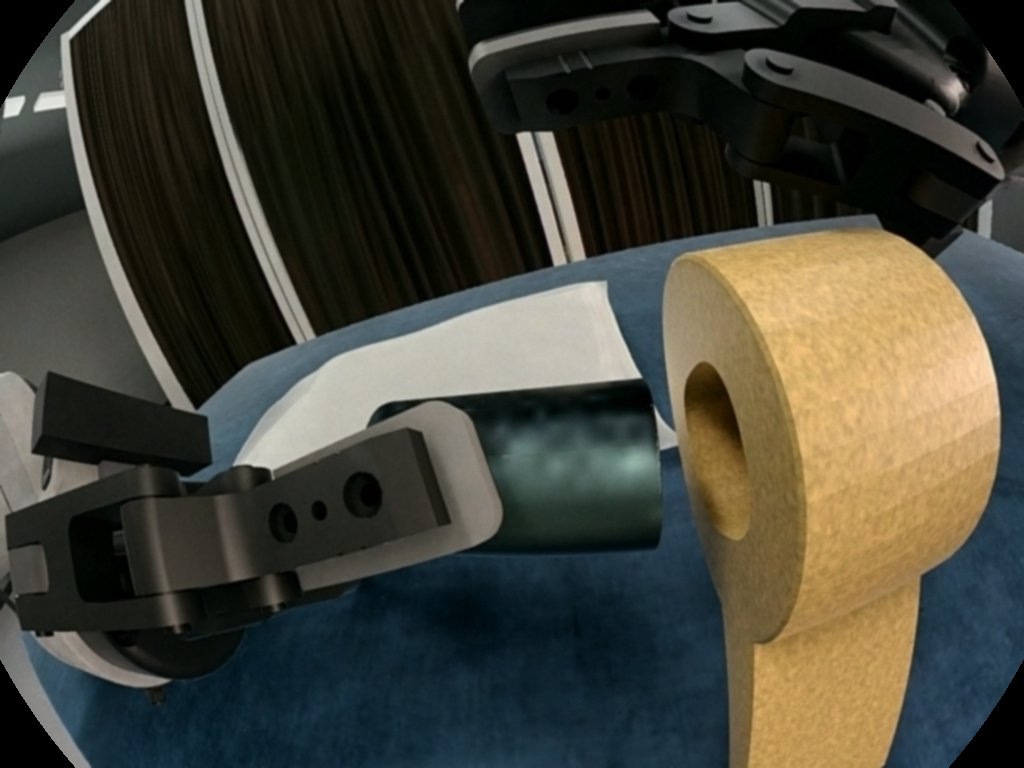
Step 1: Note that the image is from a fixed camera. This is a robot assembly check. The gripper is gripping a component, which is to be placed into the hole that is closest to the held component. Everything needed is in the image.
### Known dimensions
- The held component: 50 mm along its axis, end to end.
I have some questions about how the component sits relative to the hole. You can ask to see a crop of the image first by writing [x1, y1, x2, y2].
[440, 200, 880, 640]
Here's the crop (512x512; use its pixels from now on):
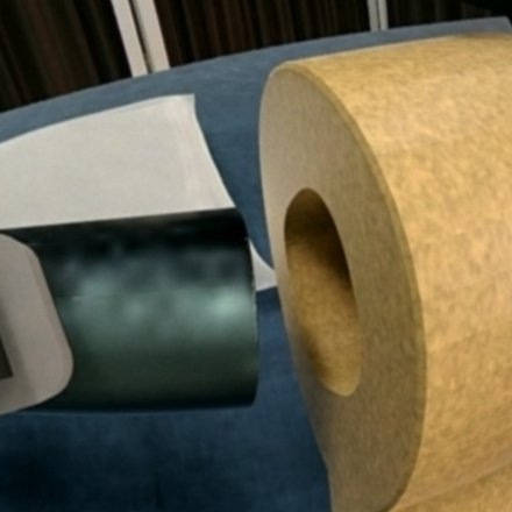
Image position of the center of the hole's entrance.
[316, 293]
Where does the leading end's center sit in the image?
[240, 308]
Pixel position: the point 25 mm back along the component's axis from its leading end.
[91, 318]
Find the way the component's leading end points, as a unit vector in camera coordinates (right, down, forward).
[0.98, -0.09, -0.20]
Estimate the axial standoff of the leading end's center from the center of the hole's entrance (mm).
13 mm
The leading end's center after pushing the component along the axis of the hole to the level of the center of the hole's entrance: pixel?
[316, 290]
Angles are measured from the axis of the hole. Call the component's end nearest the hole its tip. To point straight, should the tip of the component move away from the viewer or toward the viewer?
toward
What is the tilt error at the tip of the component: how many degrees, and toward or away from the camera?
2° away from the camera
